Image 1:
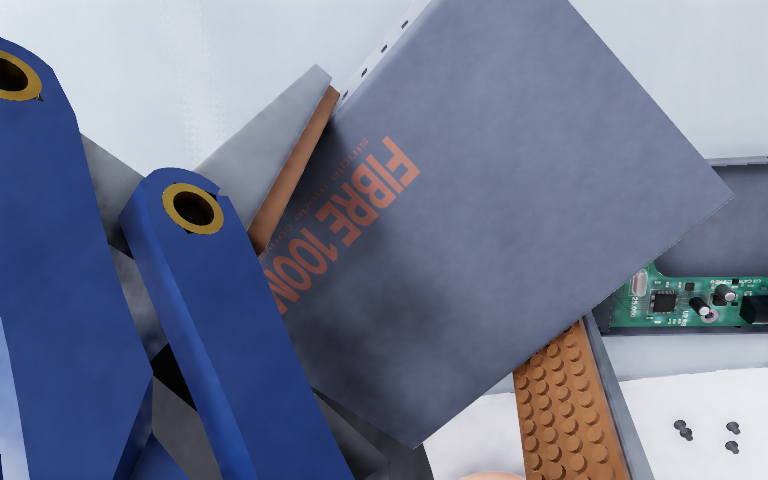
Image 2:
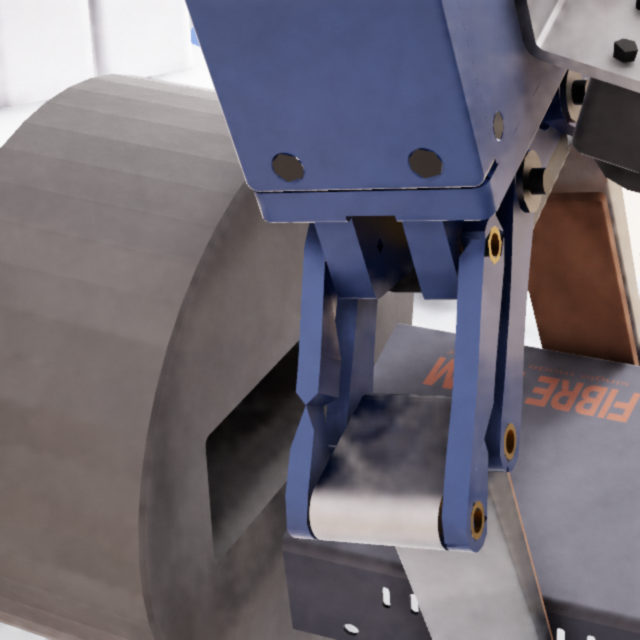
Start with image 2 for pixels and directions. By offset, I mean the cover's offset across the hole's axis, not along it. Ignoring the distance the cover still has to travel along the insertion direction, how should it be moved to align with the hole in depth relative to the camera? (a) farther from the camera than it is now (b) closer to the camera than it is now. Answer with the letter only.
b
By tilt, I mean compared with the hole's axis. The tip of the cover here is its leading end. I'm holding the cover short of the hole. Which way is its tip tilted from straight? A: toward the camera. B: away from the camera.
A
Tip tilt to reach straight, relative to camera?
4° away from the camera.
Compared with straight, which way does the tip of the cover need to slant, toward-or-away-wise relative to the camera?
Away from the camera
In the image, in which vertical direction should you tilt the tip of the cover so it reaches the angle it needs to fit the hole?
Up
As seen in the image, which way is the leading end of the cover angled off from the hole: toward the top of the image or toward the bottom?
bottom
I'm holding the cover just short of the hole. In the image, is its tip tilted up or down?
Down
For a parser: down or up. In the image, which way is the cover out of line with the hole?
down
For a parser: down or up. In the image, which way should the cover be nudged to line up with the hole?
up
